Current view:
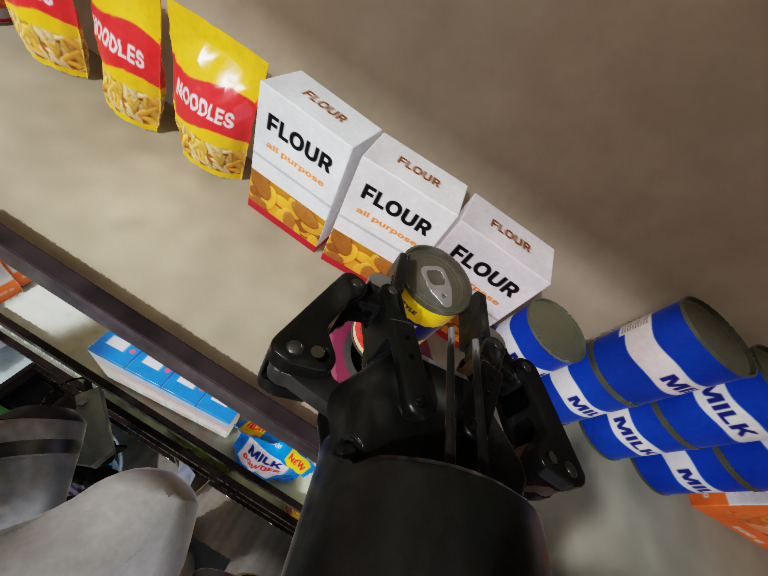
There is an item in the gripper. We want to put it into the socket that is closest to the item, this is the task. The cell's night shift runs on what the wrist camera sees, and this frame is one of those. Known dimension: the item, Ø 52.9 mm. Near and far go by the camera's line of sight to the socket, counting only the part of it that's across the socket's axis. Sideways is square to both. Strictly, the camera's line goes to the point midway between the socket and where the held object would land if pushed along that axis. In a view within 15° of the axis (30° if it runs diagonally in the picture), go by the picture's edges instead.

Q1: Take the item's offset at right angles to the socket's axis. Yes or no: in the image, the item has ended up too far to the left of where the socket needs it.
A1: Yes
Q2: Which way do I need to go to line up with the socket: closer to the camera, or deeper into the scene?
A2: Closer to the camera.
